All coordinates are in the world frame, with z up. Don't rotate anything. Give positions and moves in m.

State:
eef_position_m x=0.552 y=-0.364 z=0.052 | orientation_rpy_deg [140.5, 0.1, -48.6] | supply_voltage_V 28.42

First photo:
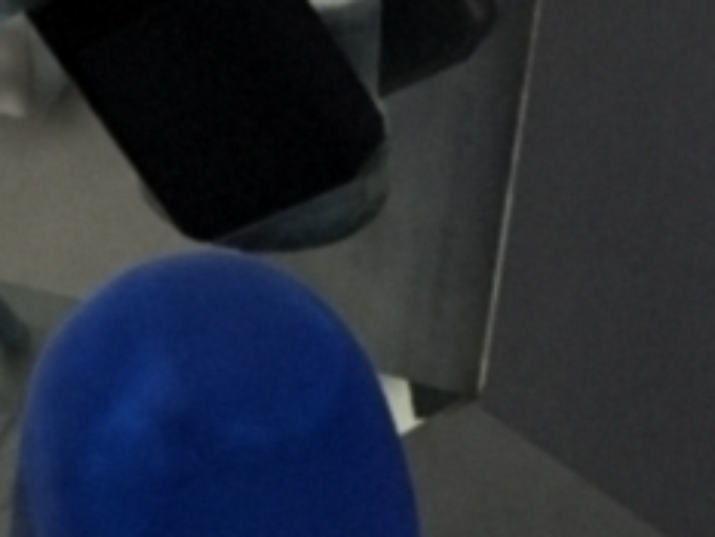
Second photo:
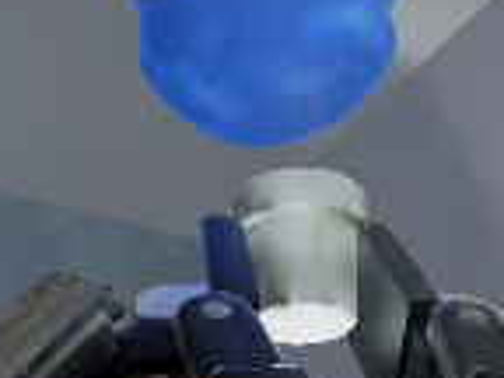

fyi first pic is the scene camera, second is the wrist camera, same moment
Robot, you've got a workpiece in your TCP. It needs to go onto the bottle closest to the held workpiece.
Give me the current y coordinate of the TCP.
-0.364

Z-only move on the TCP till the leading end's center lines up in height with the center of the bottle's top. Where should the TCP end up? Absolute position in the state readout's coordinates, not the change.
x=0.552 y=-0.364 z=0.037

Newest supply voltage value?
28.42 V
